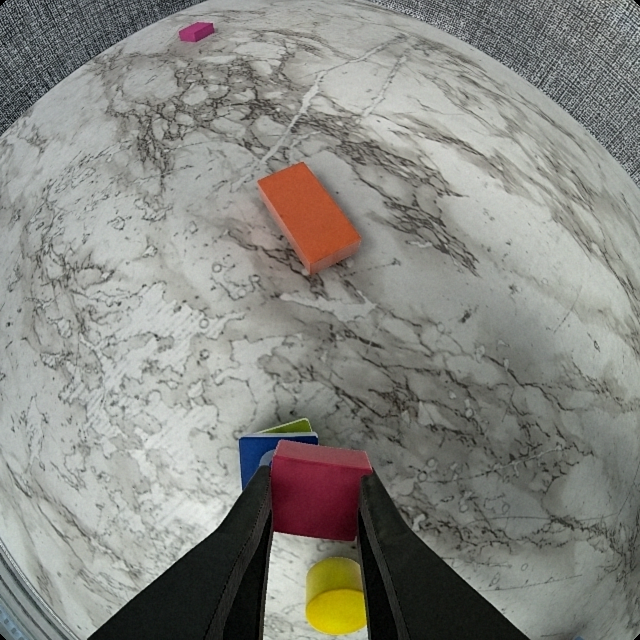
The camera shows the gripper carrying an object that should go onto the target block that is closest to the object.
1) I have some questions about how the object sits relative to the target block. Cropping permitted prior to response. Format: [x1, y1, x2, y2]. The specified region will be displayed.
[190, 290, 470, 570]
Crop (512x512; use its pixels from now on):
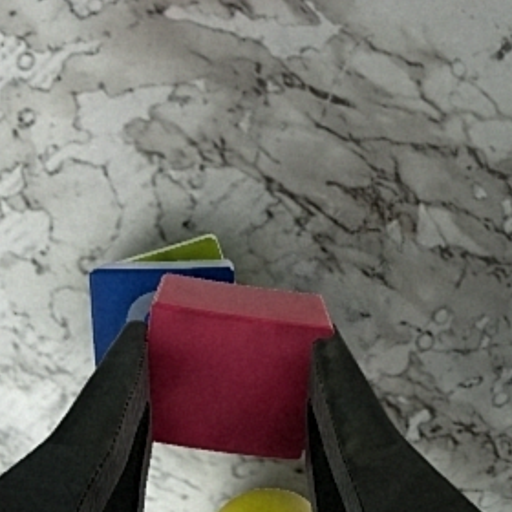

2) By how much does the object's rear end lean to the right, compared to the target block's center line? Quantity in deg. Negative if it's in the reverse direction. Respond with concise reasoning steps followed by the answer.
Leading end at (231, 350)
10 mm back along its center line: (230, 376)
If it were straight, that would be at (233, 364)
The difference has a component of 2.4 px to the left
At about 5.65 px/mm, that's 2.4 / 5.65 = 0.4 mm
Its rear end leans asin(0.4 / 10) = 2° that way, so its leading end points to the right
Answer: -2

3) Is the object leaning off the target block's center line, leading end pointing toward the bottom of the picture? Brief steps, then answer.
Leading end at (231, 350)
10 mm back along its center line: (230, 376)
If it were straight, that would be at (233, 364)
The difference has a component of 11.8 px toward the bottom of the picture
At about 5.12 px/mm, that's 11.8 / 5.12 = 2.3 mm
Its rear end leans asin(2.3 / 10) = 13° that way, so its leading end points toward the top of the picture
Answer: no

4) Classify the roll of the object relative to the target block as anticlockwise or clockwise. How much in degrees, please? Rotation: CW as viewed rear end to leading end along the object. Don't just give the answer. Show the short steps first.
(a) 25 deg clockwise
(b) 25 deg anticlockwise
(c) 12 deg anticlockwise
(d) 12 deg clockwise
Across its leading end, its midline runs from (154, 337) to (308, 359)
Matched to the target block, that would run from (154, 351) to (310, 345)
So it's rolled about 12° clockwise
Answer: d

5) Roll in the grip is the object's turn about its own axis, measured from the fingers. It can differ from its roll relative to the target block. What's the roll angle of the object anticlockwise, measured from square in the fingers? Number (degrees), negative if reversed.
-10

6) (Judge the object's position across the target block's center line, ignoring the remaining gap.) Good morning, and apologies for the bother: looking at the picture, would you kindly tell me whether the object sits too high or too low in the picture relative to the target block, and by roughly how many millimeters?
Too low, by 1.0 mm

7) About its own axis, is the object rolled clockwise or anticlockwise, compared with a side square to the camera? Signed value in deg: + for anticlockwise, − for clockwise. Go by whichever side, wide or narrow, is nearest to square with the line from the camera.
-7

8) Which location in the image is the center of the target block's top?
(164, 338)

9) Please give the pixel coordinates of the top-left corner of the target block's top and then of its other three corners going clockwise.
(87, 269), (234, 265), (242, 401), (97, 403)

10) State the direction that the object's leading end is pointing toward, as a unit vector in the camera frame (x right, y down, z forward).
[0.01, 0.02, 1.00]

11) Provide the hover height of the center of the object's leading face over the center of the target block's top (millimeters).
5.1 mm

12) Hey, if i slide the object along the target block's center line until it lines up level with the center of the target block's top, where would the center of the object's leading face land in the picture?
(231, 344)
